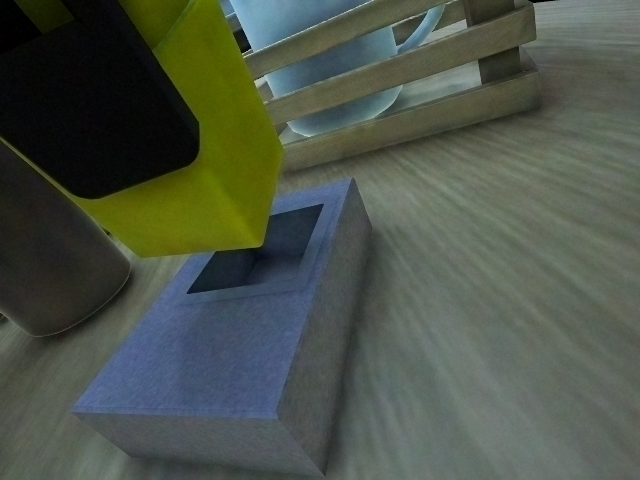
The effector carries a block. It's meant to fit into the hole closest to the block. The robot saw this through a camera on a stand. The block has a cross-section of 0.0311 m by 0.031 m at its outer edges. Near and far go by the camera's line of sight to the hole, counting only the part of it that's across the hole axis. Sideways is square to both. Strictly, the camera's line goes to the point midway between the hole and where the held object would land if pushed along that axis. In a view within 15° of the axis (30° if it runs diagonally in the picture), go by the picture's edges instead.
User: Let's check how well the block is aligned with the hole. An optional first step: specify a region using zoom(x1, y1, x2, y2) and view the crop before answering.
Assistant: zoom(80, 70, 380, 370)
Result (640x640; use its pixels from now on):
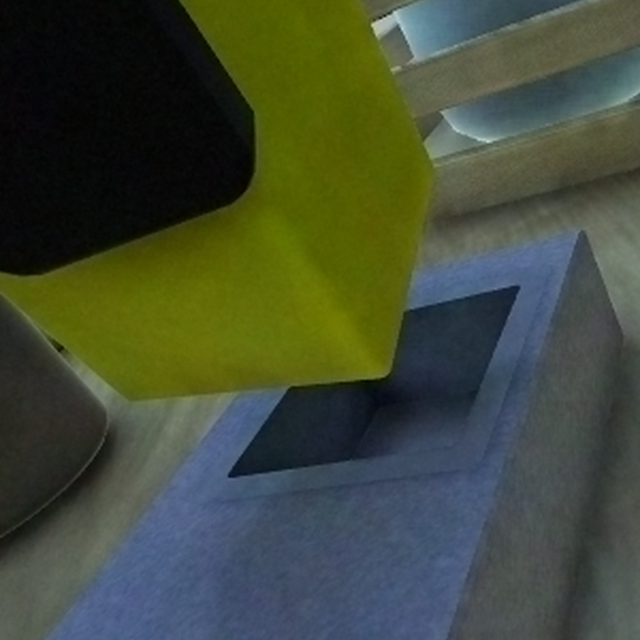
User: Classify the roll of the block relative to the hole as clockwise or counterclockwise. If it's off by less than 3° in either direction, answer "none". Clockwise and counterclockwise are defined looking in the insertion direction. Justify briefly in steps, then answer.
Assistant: Across its lower end, its midline runs from (173, 293) to (415, 260)
Matched to the hole, that would run from (175, 288) to (414, 264)
So it's rolled about 2° counterclockwise
Final answer: none
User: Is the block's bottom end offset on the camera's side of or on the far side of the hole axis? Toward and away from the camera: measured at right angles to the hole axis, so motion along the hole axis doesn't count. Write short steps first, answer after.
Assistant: Lower end at (288, 277), hole at (382, 375)
Gap along the axis ≈ 18.7 mm
Pushed straight in, it lands at (365, 401)
Its miss has a component of 13.9 px towards the camera
Scale that way ≈ 3.6 px/mm
Offset = 13.9 / 3.6 = 3.9 mm
Final answer: Camera's side
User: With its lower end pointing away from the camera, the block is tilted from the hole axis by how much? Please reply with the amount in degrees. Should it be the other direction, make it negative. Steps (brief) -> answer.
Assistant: If it were straight, the block would be seen about 72° from end-on
It's seen about 54° from end-on
Its upper end leans 72 - 54 = 18° towards the camera, so its lower end points away from the camera
Final answer: 18
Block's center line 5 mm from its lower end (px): (266, 246)
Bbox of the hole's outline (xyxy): [224, 284, 521, 478]
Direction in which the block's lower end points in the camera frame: [0.27, 0.59, 0.76]
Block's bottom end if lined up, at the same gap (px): (310, 254)
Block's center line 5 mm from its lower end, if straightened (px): (265, 239)
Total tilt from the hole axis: 19°
